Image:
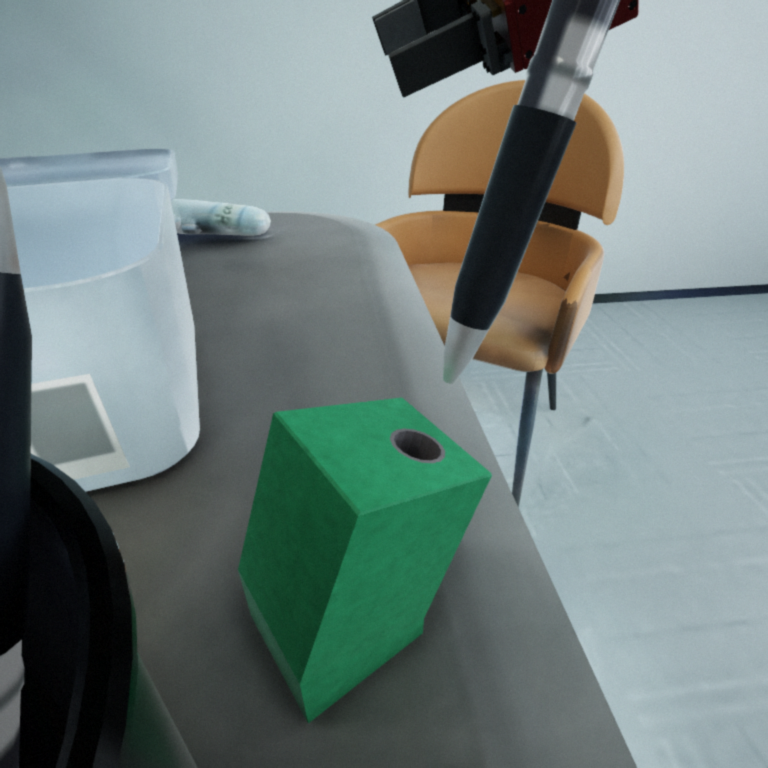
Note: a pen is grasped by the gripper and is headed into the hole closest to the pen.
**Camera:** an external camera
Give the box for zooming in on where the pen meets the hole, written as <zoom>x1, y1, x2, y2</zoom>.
<zoom>230, 240, 590, 600</zoom>
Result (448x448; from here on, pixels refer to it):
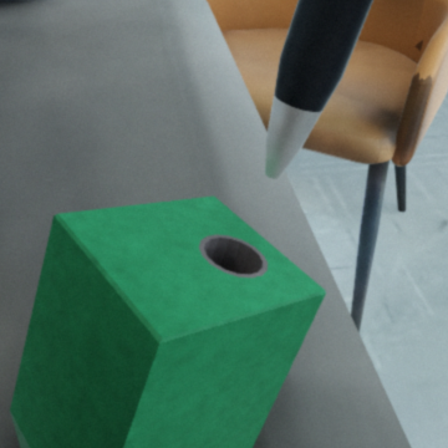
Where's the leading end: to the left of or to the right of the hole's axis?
Right
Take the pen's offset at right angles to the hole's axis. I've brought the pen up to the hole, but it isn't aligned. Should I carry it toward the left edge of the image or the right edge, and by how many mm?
The left edge, 1.2 mm
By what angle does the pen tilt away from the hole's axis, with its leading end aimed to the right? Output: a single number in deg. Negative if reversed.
+1
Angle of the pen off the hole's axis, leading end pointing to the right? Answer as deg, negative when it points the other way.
+1
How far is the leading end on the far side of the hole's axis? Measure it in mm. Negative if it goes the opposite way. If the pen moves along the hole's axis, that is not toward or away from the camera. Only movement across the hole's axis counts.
-3.0
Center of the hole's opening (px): (233, 255)
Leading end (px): (271, 175)
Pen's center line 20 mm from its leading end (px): (311, 66)
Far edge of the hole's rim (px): (239, 241)
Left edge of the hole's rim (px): (205, 243)
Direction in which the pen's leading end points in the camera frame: [-0.25, 0.86, 0.44]
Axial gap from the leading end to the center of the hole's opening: 19.3 mm
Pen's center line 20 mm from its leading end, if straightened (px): (314, 66)
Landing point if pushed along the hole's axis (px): (236, 265)
